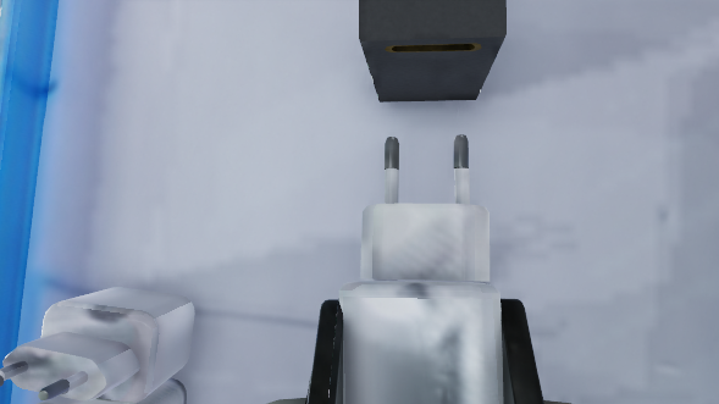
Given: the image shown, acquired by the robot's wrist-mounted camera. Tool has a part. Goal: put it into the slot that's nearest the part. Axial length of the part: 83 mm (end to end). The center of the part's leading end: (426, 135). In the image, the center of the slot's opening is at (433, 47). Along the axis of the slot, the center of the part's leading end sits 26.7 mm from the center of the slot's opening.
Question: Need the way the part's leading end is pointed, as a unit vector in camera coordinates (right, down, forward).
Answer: [0.01, -0.99, 0.11]
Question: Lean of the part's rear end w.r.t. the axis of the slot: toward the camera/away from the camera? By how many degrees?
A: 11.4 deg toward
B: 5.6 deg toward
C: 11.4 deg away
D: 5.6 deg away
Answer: B
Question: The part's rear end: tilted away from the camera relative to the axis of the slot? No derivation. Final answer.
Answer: no
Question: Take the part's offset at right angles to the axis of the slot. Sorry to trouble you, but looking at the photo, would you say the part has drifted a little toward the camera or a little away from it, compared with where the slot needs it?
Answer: toward
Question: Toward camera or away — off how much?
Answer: 10 mm toward the camera.
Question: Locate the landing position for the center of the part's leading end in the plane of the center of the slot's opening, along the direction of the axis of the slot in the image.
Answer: (425, 35)
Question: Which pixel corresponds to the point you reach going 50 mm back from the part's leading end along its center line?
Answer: (425, 326)
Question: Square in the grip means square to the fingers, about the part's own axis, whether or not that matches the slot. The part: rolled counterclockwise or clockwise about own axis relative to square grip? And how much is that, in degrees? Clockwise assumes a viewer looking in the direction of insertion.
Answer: counterclockwise, 8.2 deg
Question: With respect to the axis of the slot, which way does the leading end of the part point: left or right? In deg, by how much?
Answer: right, 0.6 deg
